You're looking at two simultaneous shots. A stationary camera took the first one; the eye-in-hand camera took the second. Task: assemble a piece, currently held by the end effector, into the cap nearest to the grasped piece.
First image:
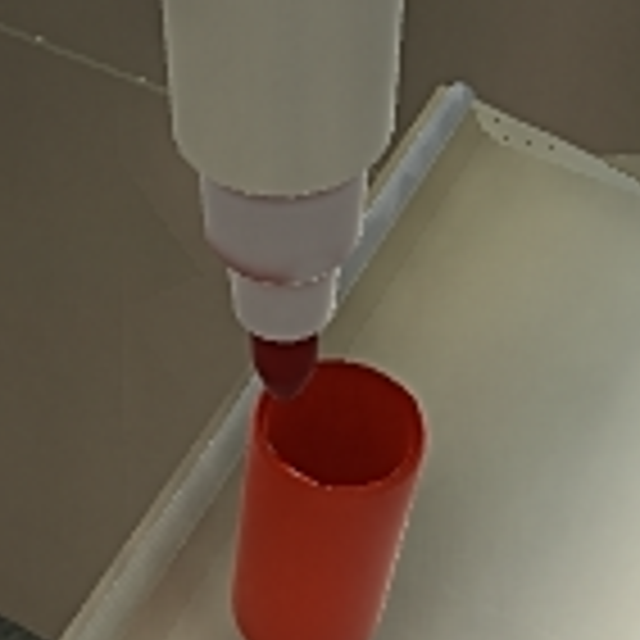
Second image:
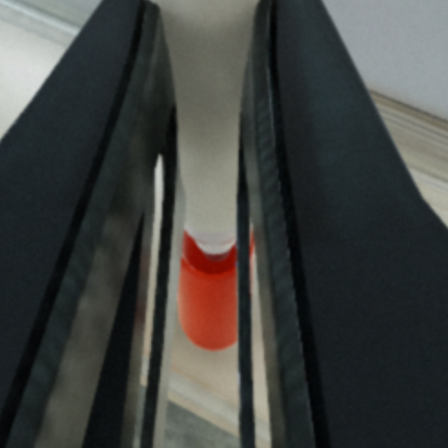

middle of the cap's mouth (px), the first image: (339, 424)
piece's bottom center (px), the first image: (284, 393)
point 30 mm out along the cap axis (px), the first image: (404, 12)
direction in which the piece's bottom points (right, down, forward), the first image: [0.06, 0.66, 0.75]
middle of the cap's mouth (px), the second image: (214, 239)
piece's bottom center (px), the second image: (216, 255)
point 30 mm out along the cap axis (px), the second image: (210, 112)
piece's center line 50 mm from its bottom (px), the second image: (207, 48)
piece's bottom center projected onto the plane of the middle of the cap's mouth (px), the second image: (216, 266)
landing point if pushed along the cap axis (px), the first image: (281, 425)

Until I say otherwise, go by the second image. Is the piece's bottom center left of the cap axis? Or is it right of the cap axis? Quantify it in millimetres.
right, 0.2 mm

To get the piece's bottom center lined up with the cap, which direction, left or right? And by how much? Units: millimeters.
left, 0.2 mm

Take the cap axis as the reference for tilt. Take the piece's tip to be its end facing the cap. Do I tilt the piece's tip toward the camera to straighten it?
Yes.

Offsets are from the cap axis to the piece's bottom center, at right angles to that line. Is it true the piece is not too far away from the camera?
Yes
